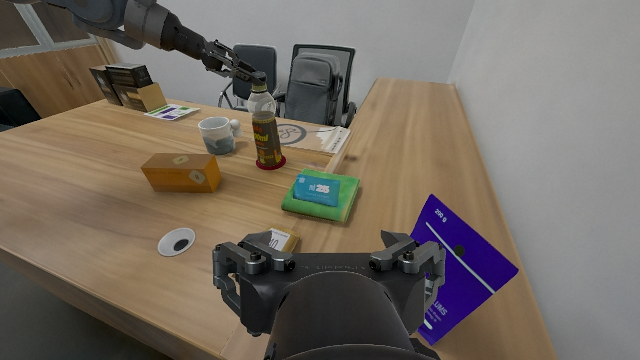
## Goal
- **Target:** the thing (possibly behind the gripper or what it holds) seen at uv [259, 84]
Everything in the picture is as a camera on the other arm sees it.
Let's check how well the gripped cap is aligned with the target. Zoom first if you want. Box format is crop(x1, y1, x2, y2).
crop(210, 20, 310, 120)
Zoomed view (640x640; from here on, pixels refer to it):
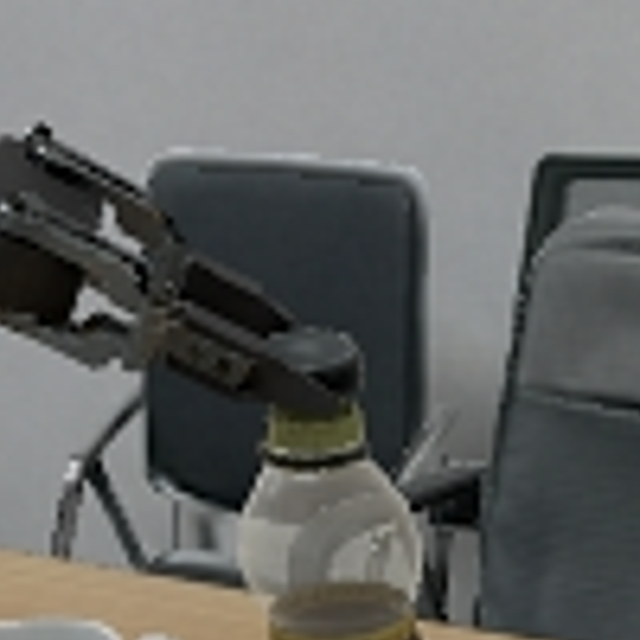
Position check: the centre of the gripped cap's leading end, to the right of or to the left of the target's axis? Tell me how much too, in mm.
Can't tell exactly from this view: somewhere between 4.0 mm left and 6.0 mm right. A closer look or another angle would help.
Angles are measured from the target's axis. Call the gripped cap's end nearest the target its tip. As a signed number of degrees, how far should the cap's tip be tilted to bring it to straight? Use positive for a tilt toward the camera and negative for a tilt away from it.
+7°
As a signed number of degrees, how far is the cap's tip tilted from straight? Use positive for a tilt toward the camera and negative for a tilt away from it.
-7°
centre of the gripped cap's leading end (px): (309, 383)
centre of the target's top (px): (313, 410)
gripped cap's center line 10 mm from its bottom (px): (305, 356)
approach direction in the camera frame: [-0.01, 0.77, 0.63]
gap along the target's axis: 10.1 mm
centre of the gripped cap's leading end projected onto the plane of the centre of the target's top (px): (313, 410)
